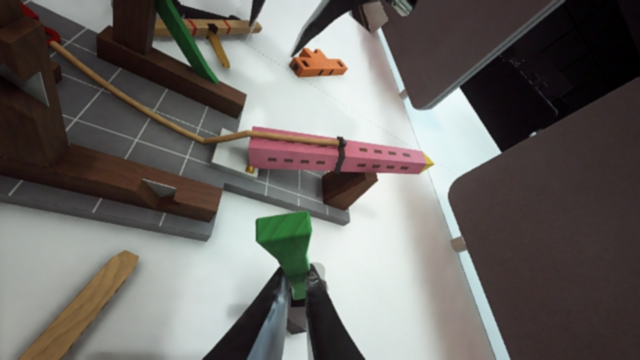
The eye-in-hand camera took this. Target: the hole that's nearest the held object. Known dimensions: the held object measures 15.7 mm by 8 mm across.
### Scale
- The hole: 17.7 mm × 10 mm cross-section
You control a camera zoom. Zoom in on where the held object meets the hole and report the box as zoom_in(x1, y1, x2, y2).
zoom_in(250, 260, 350, 360)
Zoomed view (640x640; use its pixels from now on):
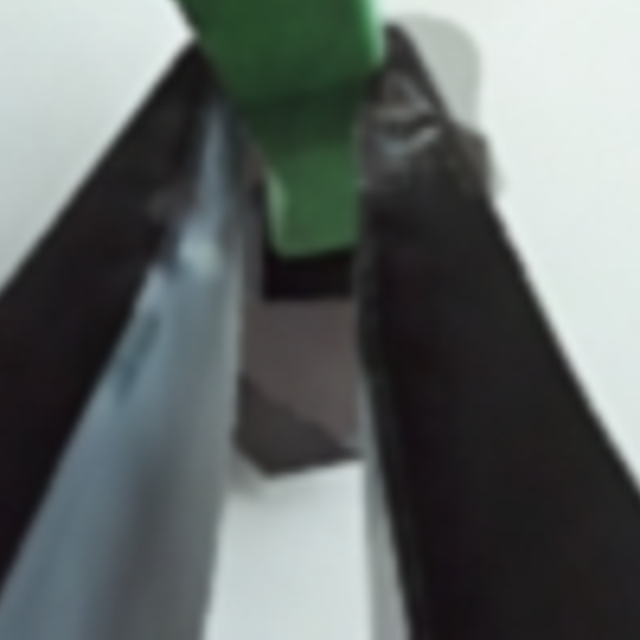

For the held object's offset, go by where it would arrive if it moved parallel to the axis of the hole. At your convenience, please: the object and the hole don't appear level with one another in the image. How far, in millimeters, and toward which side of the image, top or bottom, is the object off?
Toward the top, 3 mm

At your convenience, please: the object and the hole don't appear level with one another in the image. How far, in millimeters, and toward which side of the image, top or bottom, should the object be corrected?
Toward the bottom, 3 mm

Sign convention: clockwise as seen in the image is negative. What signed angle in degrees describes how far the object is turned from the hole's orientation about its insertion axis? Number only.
7

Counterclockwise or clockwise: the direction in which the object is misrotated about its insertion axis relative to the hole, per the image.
counterclockwise

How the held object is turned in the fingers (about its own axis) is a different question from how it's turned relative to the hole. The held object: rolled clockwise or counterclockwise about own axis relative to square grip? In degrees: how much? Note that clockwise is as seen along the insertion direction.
7° counterclockwise
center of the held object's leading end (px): (360, 196)
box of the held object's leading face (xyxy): [267, 133, 455, 261]
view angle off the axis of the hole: 10°
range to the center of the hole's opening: 15.6 cm

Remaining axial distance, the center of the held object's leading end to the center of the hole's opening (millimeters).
Unclear when looking along the axis: roughly 0 to 11 mm. A look from the side would settle it.
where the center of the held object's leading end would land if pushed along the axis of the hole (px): (364, 206)
